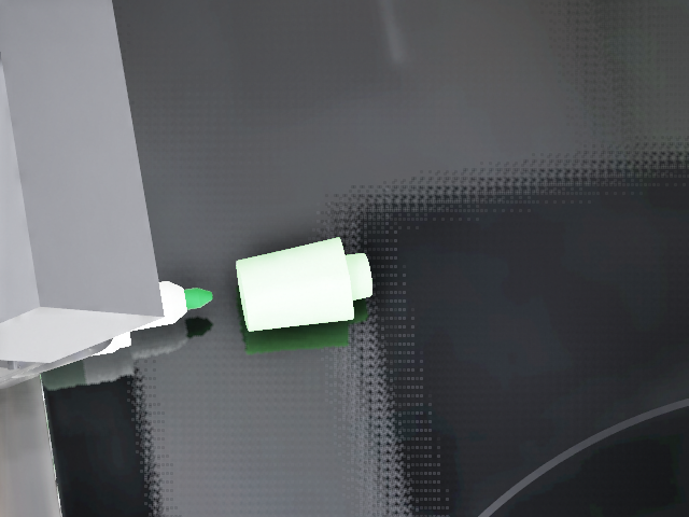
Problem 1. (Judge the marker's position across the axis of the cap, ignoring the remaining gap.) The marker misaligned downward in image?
No

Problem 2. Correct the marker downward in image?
Yes

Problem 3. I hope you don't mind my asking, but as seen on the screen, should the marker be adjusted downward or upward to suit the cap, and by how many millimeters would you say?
Downward, 1.2 mm
